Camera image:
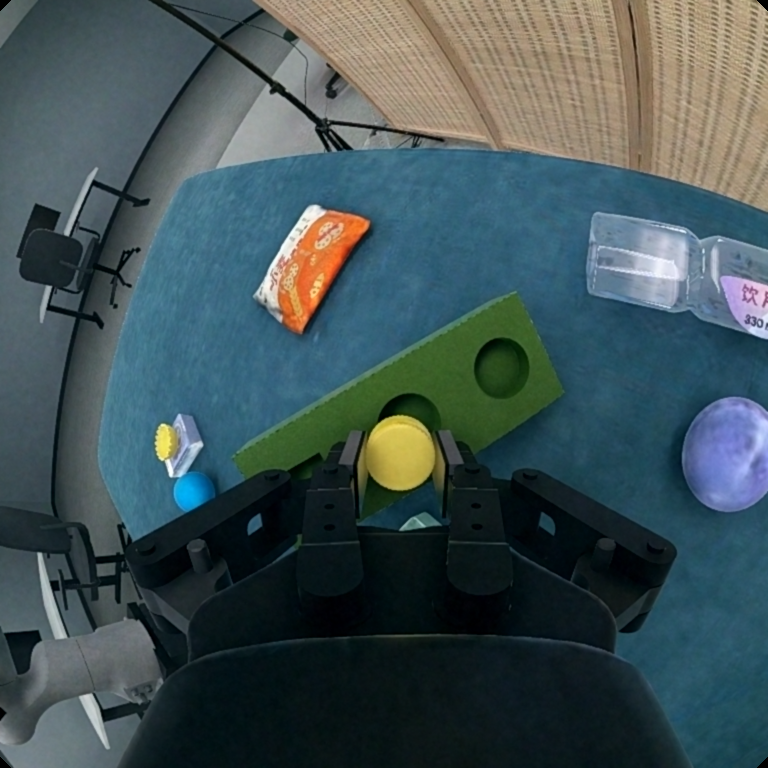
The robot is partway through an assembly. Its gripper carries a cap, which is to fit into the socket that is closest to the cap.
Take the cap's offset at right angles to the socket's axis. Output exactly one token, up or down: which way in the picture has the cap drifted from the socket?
down
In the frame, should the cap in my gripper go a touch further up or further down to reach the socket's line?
up
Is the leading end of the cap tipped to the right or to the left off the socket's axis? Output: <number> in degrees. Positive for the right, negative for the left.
8
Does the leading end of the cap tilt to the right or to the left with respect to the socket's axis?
Right
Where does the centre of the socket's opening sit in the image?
[409, 425]
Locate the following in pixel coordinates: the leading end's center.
[400, 446]
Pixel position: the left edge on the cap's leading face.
[367, 446]
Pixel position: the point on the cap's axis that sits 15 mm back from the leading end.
[400, 455]
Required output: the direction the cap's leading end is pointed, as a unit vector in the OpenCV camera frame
[0.04, -0.07, 1.00]
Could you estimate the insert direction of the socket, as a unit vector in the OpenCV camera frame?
[-0.11, -0.08, 0.99]
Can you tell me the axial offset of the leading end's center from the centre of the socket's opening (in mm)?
5 mm
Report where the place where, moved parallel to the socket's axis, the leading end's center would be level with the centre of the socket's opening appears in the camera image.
[398, 444]
